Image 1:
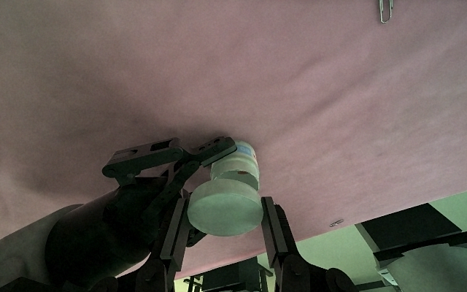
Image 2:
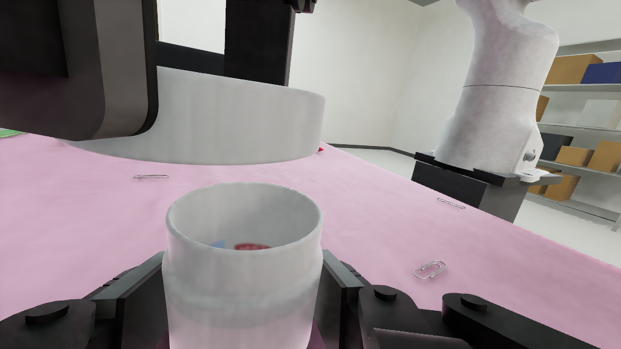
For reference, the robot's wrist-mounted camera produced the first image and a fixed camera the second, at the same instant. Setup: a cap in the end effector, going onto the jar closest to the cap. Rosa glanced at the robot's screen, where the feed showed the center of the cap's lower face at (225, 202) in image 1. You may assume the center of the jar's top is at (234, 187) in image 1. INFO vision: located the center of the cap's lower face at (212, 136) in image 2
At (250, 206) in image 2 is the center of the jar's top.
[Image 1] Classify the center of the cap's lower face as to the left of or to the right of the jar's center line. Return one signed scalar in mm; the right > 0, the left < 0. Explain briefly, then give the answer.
Leading end at (225, 202), jar at (234, 187)
Gap along the axis ≈ 21.5 mm
Pushed straight on, it lands at (226, 181)
Its miss has a component of 8.7 px to the left
Scale that way ≈ 1.09 px/mm
Offset = 8.7 / 1.09 = 8.0 mm
So: -8.0
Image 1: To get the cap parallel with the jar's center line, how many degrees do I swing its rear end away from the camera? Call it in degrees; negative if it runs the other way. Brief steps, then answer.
If it were straight, the cap would be seen about 54° from end-on
It's seen about 54° from end-on
Its rear end leans 54 - 54 = 0°
So: 0
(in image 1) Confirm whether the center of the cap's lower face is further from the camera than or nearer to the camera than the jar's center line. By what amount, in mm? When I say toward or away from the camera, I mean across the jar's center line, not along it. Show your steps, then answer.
Image 1: leading end at (225, 202), jar at (234, 187)
Image 2: leading end at (212, 136), jar at (250, 206)
Let g be the gap along the axis, d the offset away from image 1's camera, and s the offset to the right in image 1
s ≈ -8.0 mm
In image 1 it looks 10.9 mm out along the axis: 0.75 g + 0.66 d + 0.02 s = 10.9
In image 2 it looks 17.4 mm out along the axis: 0.9 g - 0.17 d + 0.41 s = 17.4
Solving: g = 21.5 mm, d = -7.7 mm
So: nearer, 7.7 mm
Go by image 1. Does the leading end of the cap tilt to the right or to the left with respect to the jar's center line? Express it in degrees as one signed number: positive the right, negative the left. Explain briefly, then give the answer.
Leading end at (225, 202)
10 mm back along its center line: (225, 214)
If it were straight, that would be at (225, 213)
The difference has a component of 0.1 px to the right
At about 1.37 px/mm, that's 0.1 / 1.37 = 0.1 mm
Its rear end leans asin(0.1 / 10) = 1° that way, so its leading end points to the left
So: -1
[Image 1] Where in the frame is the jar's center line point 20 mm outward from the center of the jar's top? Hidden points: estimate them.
(235, 206)
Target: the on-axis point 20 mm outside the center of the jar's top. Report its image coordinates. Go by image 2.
(254, 142)
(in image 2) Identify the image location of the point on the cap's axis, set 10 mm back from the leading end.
(212, 95)
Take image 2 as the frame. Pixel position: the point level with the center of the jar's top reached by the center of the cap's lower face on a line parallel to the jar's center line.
(212, 212)
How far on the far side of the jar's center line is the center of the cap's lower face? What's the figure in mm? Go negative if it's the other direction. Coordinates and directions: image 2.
-3.4
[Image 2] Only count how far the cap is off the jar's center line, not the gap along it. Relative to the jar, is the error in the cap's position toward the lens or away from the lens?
Toward the lens
